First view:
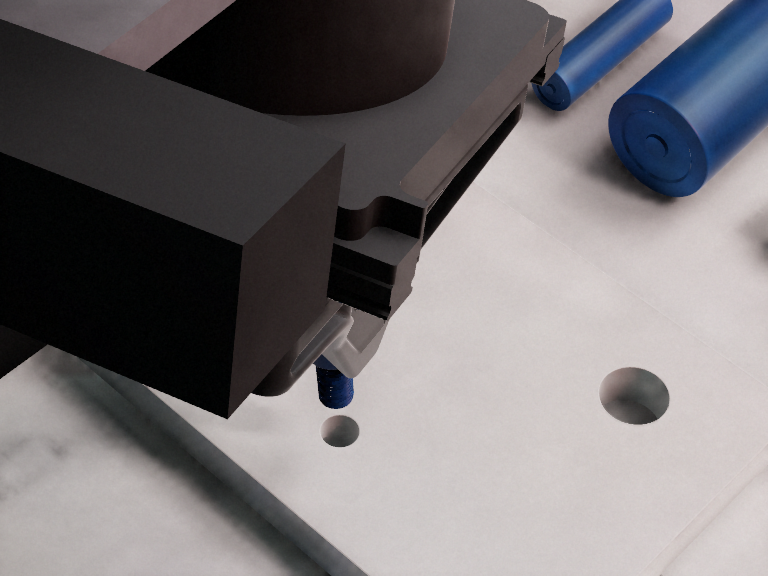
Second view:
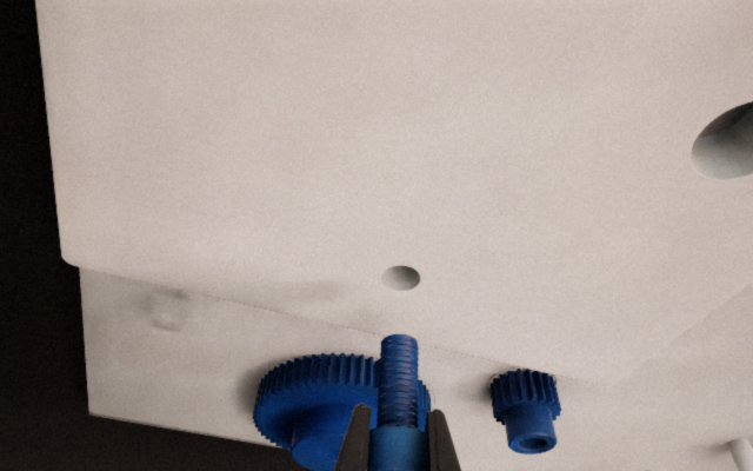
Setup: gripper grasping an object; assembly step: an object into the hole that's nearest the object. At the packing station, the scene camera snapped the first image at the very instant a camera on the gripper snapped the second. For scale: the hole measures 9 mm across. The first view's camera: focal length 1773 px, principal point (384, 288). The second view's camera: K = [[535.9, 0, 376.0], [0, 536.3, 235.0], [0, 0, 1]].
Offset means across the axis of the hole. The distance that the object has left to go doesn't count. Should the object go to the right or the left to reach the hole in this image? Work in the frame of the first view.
The right

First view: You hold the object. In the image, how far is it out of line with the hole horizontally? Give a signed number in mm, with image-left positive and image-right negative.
+0.8 mm

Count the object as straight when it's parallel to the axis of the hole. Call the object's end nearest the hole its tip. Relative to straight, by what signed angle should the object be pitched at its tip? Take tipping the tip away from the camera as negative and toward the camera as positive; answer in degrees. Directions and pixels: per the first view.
+3.5°

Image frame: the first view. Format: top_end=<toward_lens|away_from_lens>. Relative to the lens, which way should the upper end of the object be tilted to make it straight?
top_end=away_from_lens

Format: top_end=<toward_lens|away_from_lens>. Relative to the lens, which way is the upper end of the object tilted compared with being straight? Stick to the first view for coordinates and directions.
top_end=toward_lens

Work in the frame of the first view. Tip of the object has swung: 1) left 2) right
2

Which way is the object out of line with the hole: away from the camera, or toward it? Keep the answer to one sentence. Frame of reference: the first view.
It is out of line toward the camera.

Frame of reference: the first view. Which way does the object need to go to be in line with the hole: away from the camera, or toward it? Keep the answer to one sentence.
It needs to go away from the camera.
